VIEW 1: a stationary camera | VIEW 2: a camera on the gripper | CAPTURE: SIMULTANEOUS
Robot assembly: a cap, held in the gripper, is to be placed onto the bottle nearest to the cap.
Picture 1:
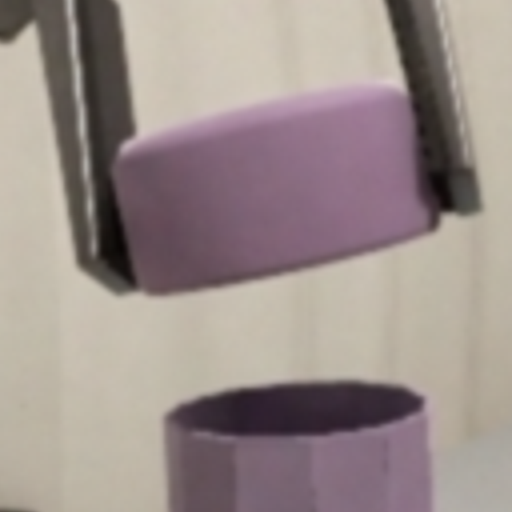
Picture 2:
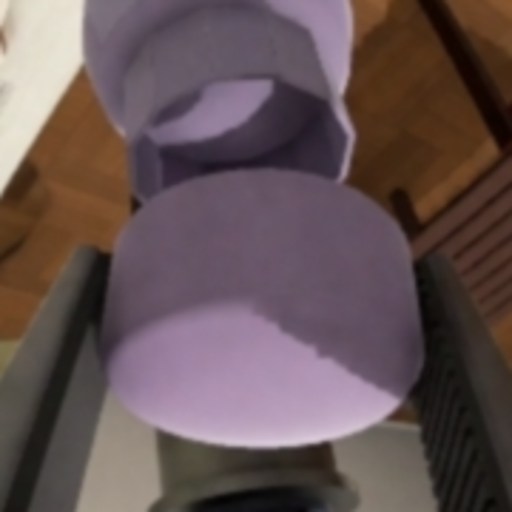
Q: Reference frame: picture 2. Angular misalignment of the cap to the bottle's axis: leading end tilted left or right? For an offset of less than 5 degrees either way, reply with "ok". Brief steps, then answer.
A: Leading end at [261, 266]
20 mm back along its center line: [261, 359]
If it were straight, that would be at [279, 357]
The difference has a component of 18.1 px left
At about 5.77 px/mm, that's 18.1 / 5.77 = 3.1 mm
Its tail end leans asin(3.1 / 20) = 9° that way, so its leading end points right
Final answer: right
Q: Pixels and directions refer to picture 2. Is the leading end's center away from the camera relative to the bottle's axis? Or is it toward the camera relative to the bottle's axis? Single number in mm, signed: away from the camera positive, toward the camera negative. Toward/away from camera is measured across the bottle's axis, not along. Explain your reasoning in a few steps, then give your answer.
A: Picture 2: leading end at [261, 266], bottle at [241, 163]
Picture 1: leading end at [291, 260], bottle at [299, 407]
Let g be the gap along the axis, d the offset away from picture 2's camera, and s the offset to the right in picture 2
s ≈ 0.0 mm
In picture 2 it looks 19.7 mm out along the axis: 0.72 g + 0.69 d = 19.7
In picture 1 it looks 26.3 mm out along the axis: 0.98 g - 0.21 d = 26.3
Solving: g = 26.9 mm, d = 0.4 mm
Final answer: 0.4
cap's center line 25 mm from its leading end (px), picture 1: [260, 124]
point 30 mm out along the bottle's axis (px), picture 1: [290, 243]
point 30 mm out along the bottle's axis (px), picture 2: [263, 278]
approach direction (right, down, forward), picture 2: [-0.15, -0.72, 0.68]
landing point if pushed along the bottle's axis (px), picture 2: [242, 164]
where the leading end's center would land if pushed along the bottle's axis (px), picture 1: [299, 408]
